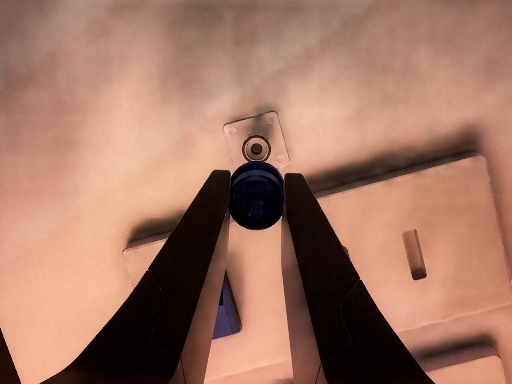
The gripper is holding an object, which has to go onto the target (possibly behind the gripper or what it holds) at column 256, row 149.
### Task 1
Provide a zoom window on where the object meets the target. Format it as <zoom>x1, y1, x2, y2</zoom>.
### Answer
<zoom>190, 100, 330, 240</zoom>
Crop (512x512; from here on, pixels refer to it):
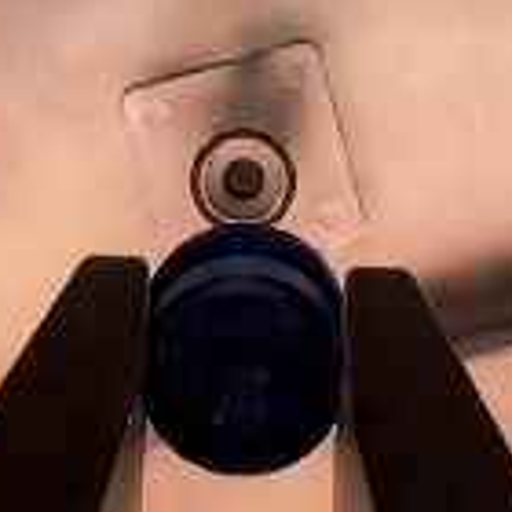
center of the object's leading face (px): (244, 322)
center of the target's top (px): (243, 182)
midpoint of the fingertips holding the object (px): (231, 314)
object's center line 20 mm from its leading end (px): (242, 400)
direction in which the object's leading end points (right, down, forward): [0.01, -0.24, 0.97]
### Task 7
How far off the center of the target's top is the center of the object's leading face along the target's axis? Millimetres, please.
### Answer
Hard to tell when looking along the axis: about 12 to 29 mm. A look from the side would help.
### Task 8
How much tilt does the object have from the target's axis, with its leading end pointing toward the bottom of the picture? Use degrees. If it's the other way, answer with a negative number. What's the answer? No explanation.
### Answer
-4
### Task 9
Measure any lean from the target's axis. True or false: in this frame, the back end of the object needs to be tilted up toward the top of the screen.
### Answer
True
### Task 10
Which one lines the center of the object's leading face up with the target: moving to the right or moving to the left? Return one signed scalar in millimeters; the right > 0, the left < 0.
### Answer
0
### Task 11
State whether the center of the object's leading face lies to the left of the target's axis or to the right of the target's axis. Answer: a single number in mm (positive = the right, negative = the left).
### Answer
0
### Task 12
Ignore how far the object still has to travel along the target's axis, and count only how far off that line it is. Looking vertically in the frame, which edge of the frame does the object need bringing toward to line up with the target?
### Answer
The top edge
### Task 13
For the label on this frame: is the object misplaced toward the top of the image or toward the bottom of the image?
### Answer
Bottom
